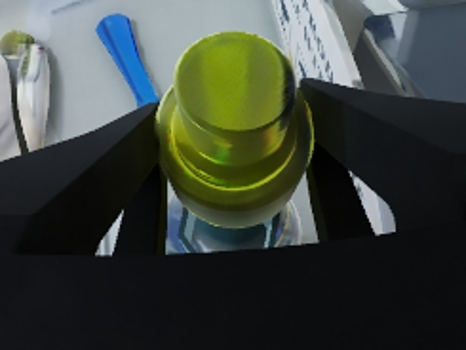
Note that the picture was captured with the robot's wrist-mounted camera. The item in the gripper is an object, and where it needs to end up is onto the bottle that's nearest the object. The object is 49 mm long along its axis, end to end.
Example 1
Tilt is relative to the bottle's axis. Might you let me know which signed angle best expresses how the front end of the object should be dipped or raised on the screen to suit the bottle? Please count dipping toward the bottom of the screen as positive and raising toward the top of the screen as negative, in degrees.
+2.4°
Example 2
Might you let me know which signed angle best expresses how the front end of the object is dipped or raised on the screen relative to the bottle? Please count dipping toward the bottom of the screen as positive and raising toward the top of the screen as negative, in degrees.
-2.4°
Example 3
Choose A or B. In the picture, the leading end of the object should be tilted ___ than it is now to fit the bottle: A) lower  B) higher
A
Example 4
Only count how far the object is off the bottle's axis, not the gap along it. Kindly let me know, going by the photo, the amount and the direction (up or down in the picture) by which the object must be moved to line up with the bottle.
Down, 11.2 mm
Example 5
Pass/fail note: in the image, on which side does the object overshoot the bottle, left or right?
Right
